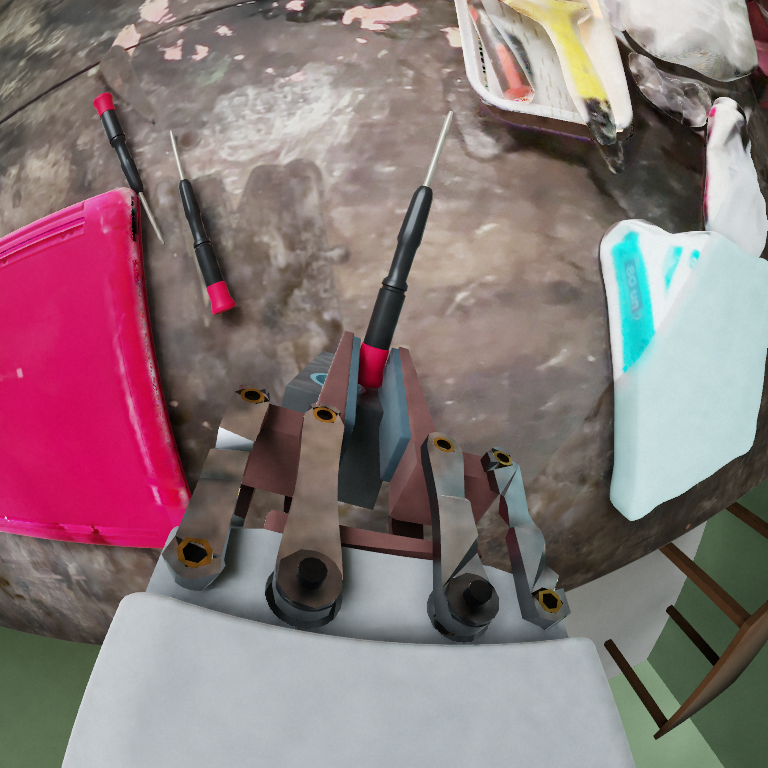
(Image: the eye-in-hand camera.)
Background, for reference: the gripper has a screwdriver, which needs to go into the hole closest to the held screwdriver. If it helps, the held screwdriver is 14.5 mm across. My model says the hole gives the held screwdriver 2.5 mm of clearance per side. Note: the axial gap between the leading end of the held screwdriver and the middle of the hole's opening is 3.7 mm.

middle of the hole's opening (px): (338, 383)
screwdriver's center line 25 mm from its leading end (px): (382, 324)
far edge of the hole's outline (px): (340, 377)
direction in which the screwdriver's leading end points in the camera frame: [-0.29, 0.93, 0.23]
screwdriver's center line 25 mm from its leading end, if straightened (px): (382, 324)
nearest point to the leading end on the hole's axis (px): (340, 374)
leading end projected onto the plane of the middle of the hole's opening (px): (362, 390)

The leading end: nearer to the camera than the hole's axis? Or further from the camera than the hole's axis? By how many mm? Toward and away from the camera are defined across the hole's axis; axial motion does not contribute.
0.4 mm nearer
